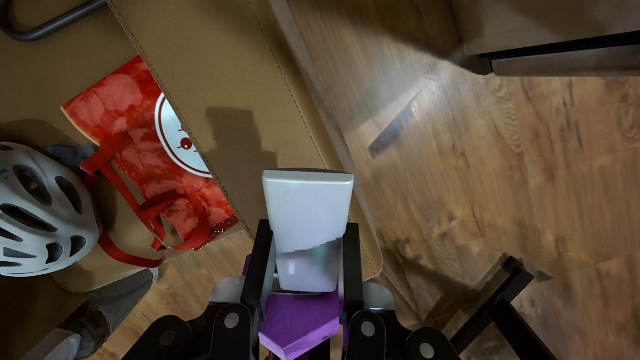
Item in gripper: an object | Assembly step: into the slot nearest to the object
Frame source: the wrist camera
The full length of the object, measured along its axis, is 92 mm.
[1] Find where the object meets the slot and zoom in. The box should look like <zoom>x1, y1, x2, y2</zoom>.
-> <zoom>210, 120, 450, 360</zoom>
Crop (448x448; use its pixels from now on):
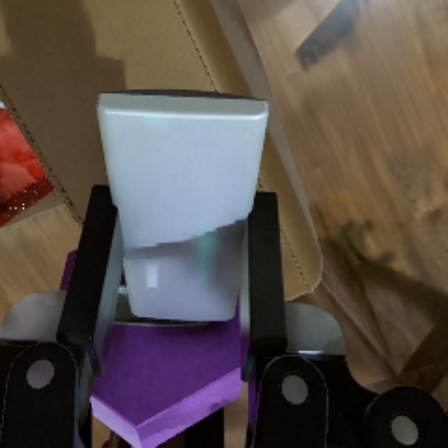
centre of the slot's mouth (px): [150, 304]
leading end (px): [182, 309]
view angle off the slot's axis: 24.6°
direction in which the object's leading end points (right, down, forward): [-0.03, 0.70, 0.71]
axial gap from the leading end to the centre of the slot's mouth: 5.5 mm
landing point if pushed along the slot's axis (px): [183, 316]
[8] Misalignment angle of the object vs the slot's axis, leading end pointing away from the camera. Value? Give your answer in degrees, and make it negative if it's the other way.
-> 0.2
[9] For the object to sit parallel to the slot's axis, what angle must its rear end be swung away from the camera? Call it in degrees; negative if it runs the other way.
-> 0.2
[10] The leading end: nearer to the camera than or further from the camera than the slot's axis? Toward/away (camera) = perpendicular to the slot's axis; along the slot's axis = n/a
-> nearer
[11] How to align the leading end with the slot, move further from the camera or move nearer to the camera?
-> further
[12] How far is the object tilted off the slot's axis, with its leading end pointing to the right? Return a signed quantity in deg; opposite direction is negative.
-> -0.6
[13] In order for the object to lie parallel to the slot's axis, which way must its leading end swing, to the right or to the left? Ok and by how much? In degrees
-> 0.6° right
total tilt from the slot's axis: 0.7°
